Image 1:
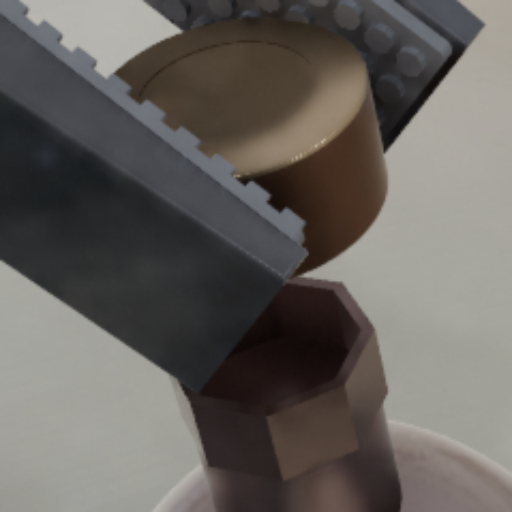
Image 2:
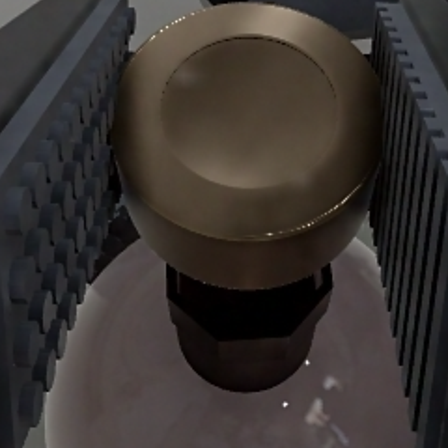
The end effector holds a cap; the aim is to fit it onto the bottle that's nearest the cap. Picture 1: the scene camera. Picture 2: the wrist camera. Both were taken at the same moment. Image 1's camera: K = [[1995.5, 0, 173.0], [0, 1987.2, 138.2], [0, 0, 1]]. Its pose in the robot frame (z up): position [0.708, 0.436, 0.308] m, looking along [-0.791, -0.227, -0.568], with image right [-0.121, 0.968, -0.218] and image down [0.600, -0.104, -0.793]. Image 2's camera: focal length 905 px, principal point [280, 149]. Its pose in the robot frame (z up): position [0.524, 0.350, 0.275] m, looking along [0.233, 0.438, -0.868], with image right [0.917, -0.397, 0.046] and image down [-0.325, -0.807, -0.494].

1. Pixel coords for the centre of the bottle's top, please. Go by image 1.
[267, 341]
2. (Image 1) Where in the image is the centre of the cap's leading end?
[252, 203]
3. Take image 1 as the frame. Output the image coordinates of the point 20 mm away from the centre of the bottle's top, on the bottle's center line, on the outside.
[231, 203]
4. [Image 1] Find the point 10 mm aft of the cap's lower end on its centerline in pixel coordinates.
[233, 127]
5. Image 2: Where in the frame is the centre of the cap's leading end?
[248, 174]
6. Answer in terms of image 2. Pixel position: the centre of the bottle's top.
[249, 259]
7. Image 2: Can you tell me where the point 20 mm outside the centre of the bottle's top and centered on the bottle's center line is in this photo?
[252, 192]
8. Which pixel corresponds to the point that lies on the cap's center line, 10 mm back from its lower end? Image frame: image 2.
[249, 131]
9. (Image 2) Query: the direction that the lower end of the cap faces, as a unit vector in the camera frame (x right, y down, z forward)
[-0.03, 0.49, 0.87]
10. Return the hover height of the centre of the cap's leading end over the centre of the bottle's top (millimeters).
20.1 mm
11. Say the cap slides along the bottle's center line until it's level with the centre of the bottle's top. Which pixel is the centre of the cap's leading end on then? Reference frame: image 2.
[246, 243]
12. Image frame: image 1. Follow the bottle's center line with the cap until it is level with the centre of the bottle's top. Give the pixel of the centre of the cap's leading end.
[287, 343]
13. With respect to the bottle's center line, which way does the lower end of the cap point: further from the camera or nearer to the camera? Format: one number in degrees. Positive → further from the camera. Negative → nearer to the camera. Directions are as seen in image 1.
-1
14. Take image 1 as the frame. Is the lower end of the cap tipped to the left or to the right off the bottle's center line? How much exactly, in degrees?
0°
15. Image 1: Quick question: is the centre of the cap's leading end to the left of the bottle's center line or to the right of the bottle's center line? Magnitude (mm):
right, 2.1 mm
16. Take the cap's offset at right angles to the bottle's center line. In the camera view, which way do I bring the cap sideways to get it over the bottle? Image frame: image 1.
To the left
